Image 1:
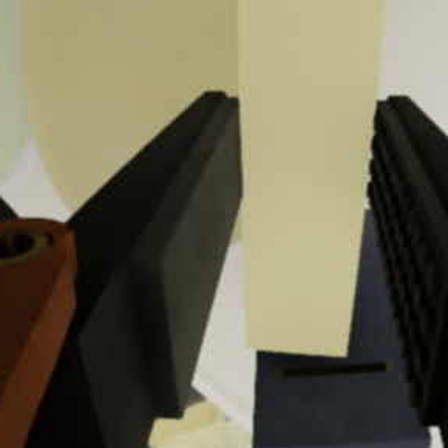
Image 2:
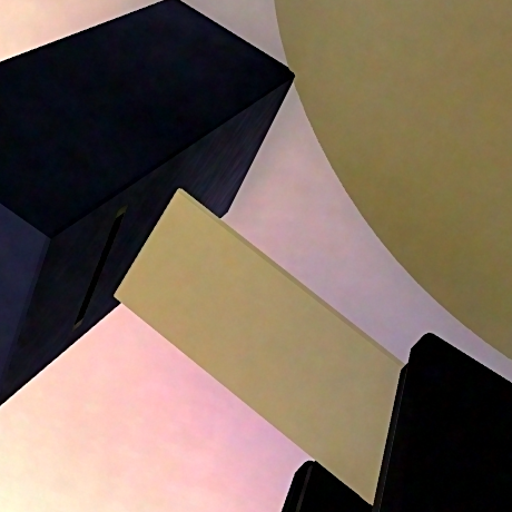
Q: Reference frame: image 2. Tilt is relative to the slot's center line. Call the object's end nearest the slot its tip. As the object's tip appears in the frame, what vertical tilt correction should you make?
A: Tip tilted down

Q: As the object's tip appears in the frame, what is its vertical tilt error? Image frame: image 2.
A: Tip tilted up

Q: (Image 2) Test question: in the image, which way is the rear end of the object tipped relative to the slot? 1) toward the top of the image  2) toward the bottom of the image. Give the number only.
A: 2

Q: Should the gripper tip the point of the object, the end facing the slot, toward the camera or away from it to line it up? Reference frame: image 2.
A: Away from it

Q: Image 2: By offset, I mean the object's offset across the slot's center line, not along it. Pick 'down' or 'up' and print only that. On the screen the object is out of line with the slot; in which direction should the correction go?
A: down

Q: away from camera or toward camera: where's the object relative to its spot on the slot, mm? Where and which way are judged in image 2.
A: toward camera, 4.2 mm

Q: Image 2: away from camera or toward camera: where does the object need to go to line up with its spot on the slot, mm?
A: away from camera, 4.2 mm

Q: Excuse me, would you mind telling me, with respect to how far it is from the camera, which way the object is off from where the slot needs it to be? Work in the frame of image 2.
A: Too near the camera
